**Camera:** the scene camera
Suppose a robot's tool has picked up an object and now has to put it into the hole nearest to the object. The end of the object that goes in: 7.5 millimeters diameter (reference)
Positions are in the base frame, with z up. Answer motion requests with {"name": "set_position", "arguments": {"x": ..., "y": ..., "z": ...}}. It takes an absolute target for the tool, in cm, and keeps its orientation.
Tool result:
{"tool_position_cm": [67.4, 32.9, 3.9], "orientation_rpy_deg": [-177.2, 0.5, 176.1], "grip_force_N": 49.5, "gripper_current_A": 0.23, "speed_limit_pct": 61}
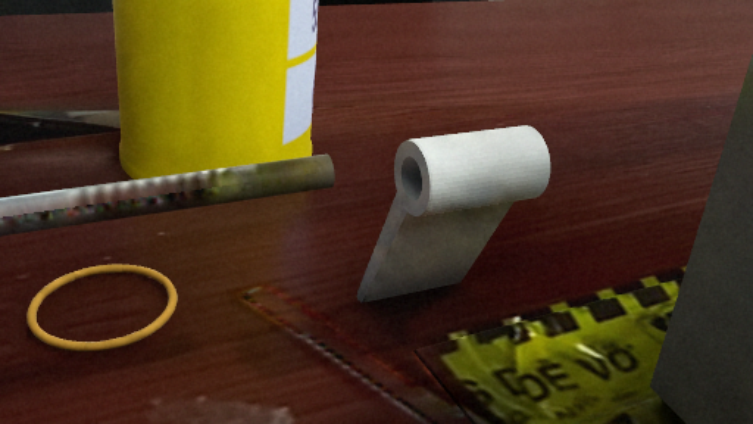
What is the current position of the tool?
[67.4, 32.9, 3.9]
